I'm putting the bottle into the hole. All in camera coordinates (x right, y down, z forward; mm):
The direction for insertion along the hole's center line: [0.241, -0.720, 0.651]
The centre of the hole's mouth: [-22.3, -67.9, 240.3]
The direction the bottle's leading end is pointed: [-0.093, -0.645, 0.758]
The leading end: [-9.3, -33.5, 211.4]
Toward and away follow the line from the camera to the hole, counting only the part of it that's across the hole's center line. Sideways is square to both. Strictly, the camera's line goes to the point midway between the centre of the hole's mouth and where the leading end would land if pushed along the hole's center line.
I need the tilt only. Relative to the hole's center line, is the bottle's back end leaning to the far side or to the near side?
Near side
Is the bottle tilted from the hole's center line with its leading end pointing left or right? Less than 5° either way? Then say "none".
Left
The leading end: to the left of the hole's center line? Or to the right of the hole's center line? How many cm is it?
Right, 2.20 cm
